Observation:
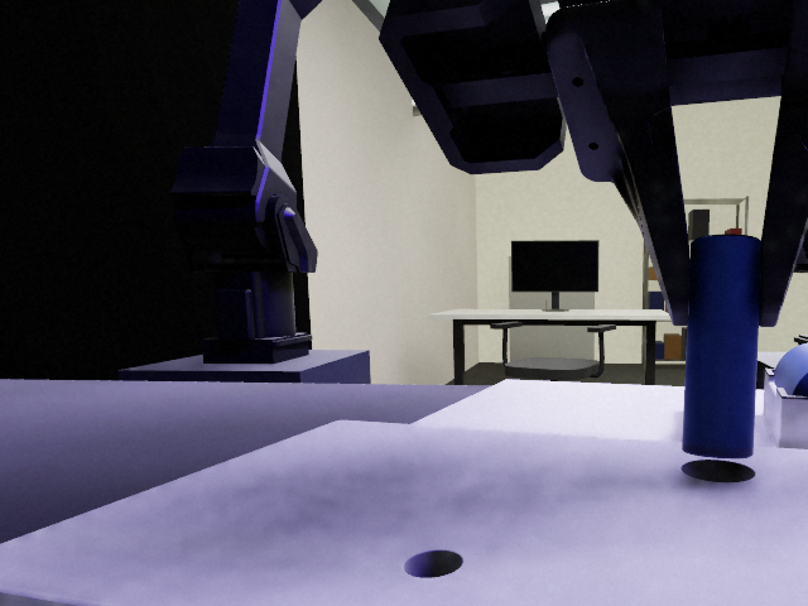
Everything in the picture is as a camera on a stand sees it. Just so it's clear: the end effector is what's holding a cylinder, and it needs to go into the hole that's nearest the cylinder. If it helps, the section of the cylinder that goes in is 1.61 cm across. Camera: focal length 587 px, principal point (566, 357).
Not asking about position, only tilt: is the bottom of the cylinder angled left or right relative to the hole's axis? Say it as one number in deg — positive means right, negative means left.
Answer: 0
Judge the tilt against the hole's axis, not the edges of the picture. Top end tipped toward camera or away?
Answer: away
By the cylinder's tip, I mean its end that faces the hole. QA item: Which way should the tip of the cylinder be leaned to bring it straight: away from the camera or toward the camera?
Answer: The tip should be leaned 8° away from the camera.
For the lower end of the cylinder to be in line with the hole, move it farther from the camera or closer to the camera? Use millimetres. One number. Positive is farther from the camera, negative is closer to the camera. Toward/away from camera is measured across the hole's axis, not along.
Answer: 2
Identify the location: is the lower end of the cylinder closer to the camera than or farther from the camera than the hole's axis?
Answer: Closer
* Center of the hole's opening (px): (717, 470)
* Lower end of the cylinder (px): (716, 453)
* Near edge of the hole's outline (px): (717, 481)
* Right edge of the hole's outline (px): (755, 472)
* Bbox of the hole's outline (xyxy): [681, 459, 755, 481]
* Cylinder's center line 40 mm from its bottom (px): (723, 282)
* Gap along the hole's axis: 4 mm
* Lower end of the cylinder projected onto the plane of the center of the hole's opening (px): (716, 471)
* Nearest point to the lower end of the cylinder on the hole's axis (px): (718, 451)
